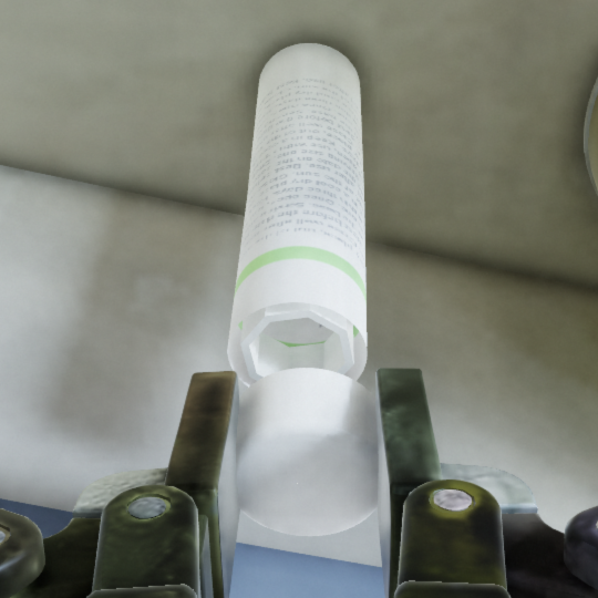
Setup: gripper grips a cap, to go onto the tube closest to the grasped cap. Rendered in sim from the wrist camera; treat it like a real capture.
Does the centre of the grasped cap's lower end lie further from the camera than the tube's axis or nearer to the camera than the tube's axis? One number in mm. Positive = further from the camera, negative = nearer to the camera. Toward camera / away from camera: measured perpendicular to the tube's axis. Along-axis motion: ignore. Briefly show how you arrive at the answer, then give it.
Leading end at (308, 425), tube at (297, 354)
Gap along the axis ≈ 15.3 mm
Pushed straight on, it lands at (310, 362)
Its miss has a component of 7.9 px further from the camera
Scale that way ≈ 4.41 px/mm
Offset = 7.9 / 4.41 = 1.8 mm
Answer: 1.8
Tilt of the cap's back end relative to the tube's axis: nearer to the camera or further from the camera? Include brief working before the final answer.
If it were straight, the cap would be seen about 44° from end-on
It's seen about 39° from end-on
Its back end leans 44 - 39 = 5° nearer to the camera, so its leading end points further from the camera
Answer: nearer
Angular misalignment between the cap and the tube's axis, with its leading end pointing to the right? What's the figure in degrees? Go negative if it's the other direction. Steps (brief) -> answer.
Leading end at (308, 425)
10 mm back along its center line: (306, 467)
If it were straight, that would be at (307, 471)
The difference has a component of 1.0 px to the left
At about 6.48 px/mm, that's 1.0 / 6.48 = 0.2 mm
Its back end leans asin(0.2 / 10) = 1° that way, so its leading end points to the right
Answer: 1
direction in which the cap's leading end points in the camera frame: [0.04, -0.53, 0.85]
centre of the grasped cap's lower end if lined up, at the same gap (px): (295, 417)
